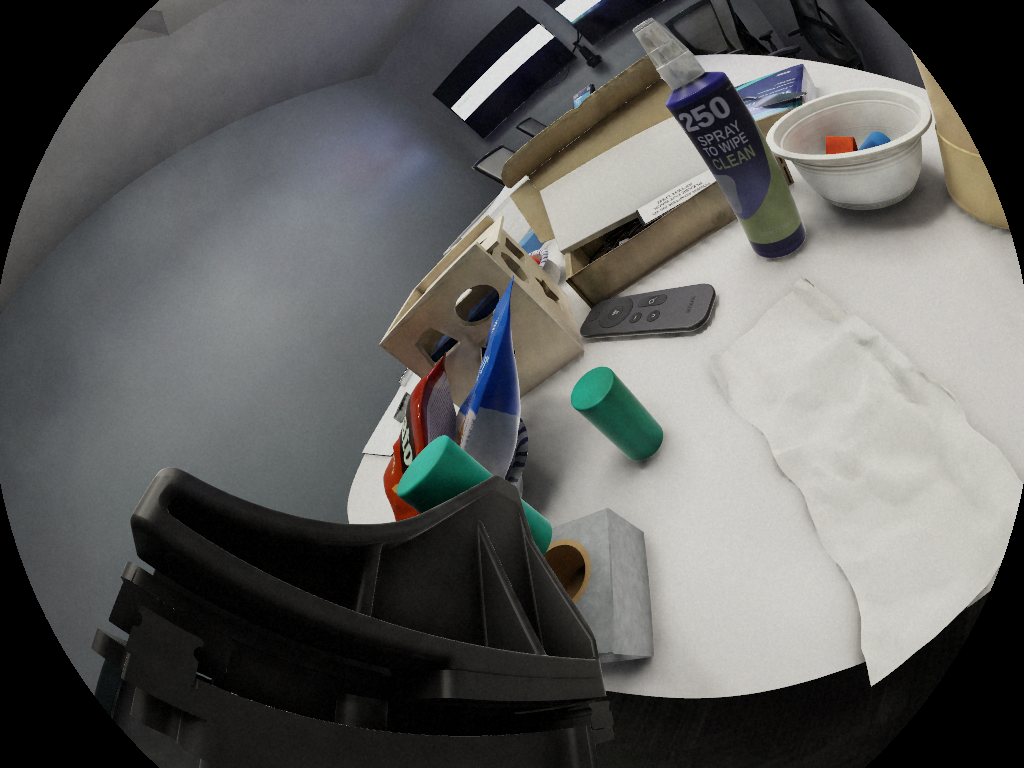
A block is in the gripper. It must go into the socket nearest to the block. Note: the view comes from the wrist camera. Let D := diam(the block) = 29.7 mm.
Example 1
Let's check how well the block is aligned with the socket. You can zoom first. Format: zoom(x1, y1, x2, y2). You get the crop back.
zoom(350, 458, 660, 768)
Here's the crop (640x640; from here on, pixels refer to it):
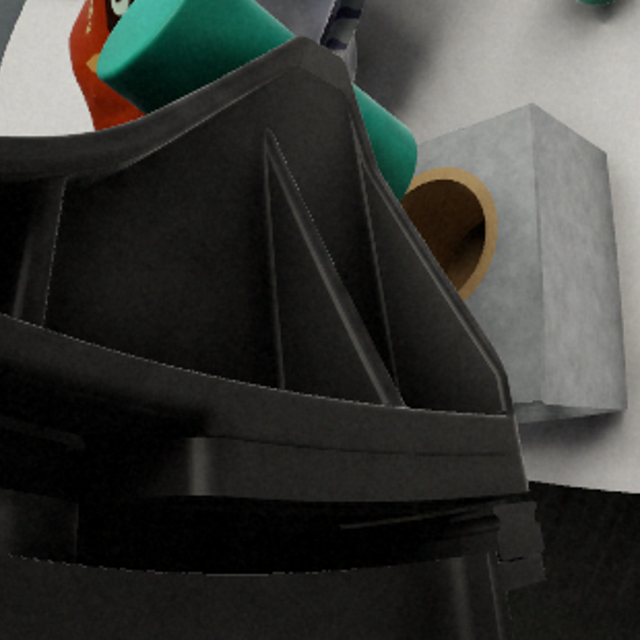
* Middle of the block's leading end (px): (365, 182)
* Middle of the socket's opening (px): (427, 243)
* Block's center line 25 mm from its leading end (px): (280, 120)
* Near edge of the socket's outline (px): (478, 264)
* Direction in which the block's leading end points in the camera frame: [0.68, 0.68, 0.27]
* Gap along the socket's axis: 27.2 mm
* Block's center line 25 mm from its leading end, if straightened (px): (278, 139)
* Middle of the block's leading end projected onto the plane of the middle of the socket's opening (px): (442, 217)
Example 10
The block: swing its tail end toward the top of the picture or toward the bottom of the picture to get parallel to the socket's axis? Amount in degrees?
8° down
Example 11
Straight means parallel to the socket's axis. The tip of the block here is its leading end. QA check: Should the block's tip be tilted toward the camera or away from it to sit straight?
The tip should be tilted 7° away from the camera.
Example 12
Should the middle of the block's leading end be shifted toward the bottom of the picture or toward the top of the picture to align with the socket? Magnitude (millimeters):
7.1 mm down
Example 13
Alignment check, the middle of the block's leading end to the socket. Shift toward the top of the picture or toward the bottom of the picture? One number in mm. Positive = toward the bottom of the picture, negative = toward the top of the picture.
+7.1
